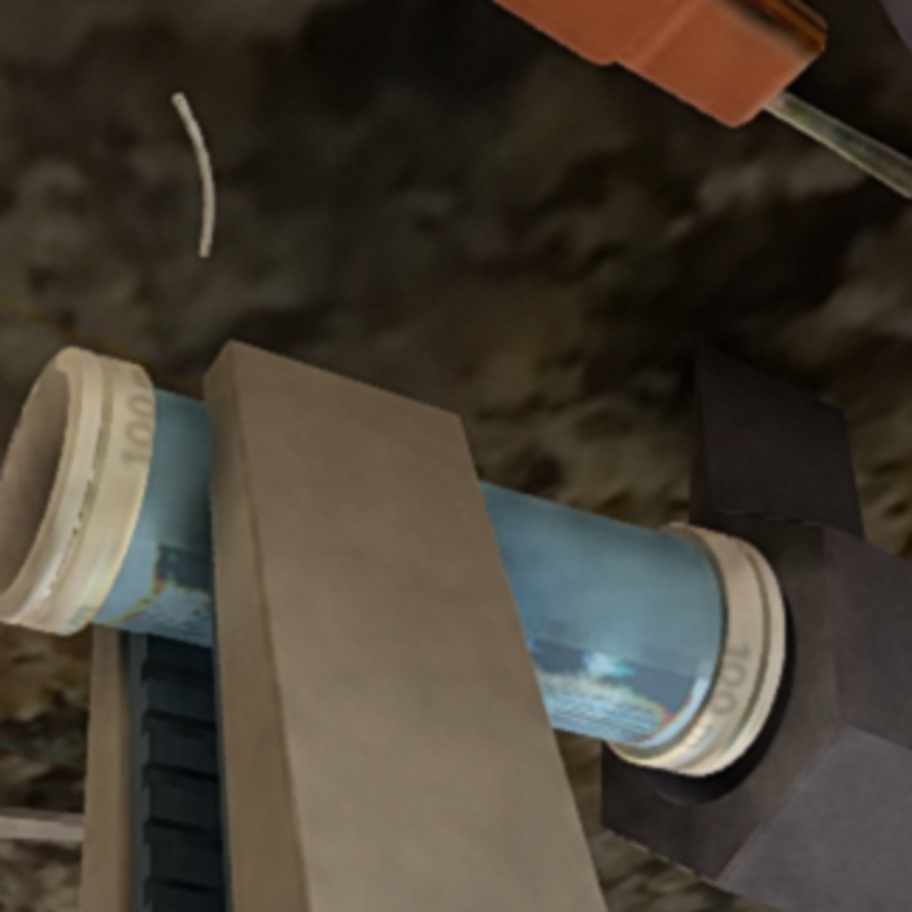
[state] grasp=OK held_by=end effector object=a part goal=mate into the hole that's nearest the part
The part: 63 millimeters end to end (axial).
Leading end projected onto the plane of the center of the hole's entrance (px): (734, 665)
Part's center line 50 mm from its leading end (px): (165, 516)
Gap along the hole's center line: 2.7 mm
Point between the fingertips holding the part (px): (279, 509)
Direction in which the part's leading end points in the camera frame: [0.89, 0.29, 0.36]
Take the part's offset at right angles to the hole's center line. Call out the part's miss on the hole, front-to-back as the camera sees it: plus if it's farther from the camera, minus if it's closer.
-2.9 mm
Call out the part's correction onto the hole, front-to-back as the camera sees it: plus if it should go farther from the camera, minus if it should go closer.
+2.9 mm
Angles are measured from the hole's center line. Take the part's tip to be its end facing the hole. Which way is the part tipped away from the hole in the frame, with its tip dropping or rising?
rising
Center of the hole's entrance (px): (707, 681)
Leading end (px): (709, 656)
